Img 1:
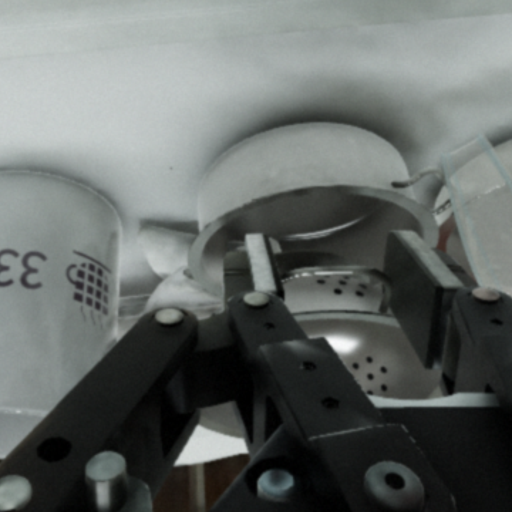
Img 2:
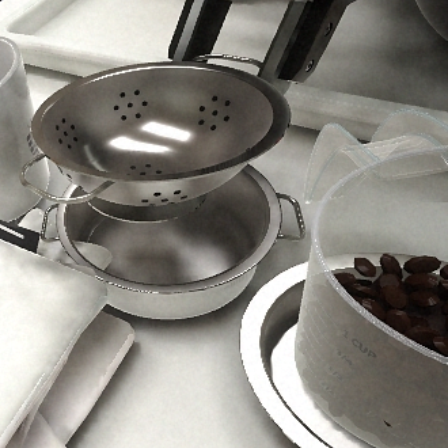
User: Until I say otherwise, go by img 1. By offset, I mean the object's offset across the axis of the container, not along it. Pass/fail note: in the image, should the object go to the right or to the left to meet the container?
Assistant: To the right

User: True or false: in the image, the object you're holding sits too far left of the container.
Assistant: True

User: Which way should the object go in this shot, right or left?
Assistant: It should go right.

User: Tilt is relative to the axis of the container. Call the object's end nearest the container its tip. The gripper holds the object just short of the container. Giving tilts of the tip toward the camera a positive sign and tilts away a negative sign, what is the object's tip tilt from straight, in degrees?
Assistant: -9°

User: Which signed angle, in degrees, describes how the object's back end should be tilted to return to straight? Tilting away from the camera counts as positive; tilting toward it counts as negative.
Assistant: +9°
